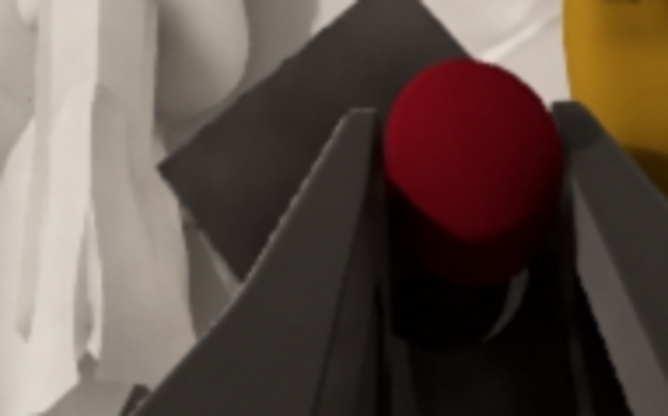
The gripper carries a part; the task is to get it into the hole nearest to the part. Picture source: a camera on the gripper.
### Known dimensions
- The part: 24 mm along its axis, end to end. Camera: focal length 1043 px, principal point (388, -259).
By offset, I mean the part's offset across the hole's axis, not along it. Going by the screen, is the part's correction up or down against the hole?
The correction is down on the screen.
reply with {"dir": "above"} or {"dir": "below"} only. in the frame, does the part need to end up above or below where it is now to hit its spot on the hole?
{"dir": "below"}
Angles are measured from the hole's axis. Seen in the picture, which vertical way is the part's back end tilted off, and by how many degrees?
Down, 2°
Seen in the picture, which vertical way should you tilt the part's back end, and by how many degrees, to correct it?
Up, 2°
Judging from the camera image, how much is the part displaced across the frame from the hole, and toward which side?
3.4 mm toward the right
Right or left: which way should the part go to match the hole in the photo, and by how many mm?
Left, 3.4 mm
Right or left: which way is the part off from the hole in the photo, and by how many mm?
Right, 3.4 mm
